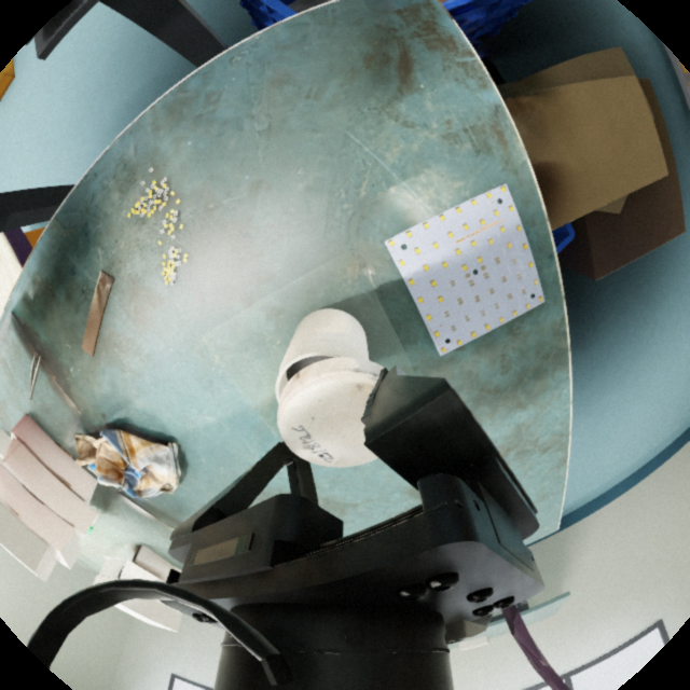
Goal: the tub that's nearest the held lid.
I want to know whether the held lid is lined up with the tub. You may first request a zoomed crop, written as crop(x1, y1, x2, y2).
crop(220, 250, 490, 520)
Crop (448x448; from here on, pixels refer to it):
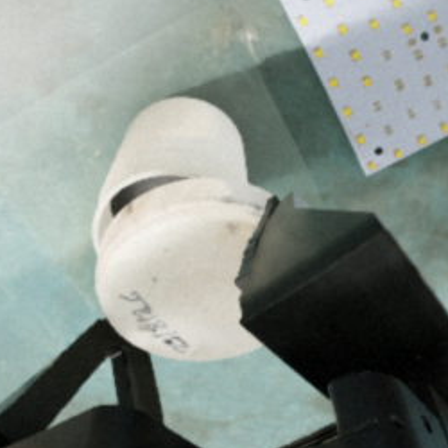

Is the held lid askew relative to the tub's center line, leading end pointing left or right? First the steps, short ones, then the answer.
Leading end at (202, 262)
10 mm back along its center line: (205, 285)
If it were straight, that would be at (201, 283)
The difference has a component of 3.7 px right
At about 3.49 px/mm, that's 3.7 / 3.49 = 1.1 mm
Its tail end leans asin(1.1 / 10) = 6° that way, so its leading end points left
Final answer: Left

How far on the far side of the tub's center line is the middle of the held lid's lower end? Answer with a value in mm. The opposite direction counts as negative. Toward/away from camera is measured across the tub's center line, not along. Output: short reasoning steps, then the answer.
Leading end at (202, 262), tub at (170, 241)
Gap along the axis ≈ 15.2 mm
Pushed straight on, it lands at (204, 234)
Its miss has a component of 10.0 px toward the camera
Scale that way ≈ 2.48 px/mm
Offset = 10.0 / 2.48 = 4.0 mm
Final answer: -4.0

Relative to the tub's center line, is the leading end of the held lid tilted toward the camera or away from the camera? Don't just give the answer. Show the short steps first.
Leading end at (202, 262)
10 mm back along its center line: (205, 285)
If it were straight, that would be at (201, 283)
The difference has a component of 2.1 px away from the camera
At about 2.64 px/mm, that's 2.1 / 2.64 = 0.8 mm
Its tail end leans asin(0.8 / 10) = 5° that way, so its leading end points toward the camera
Final answer: Toward

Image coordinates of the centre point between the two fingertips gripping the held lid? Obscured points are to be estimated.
(203, 272)

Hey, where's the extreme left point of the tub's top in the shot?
(91, 232)

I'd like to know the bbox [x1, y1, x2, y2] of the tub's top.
[92, 169, 251, 300]

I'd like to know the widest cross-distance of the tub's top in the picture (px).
159 px

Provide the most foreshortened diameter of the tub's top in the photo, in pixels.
129 px

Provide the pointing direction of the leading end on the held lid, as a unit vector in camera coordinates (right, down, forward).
[-0.08, -0.51, 0.85]

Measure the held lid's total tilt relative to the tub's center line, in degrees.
8 deg
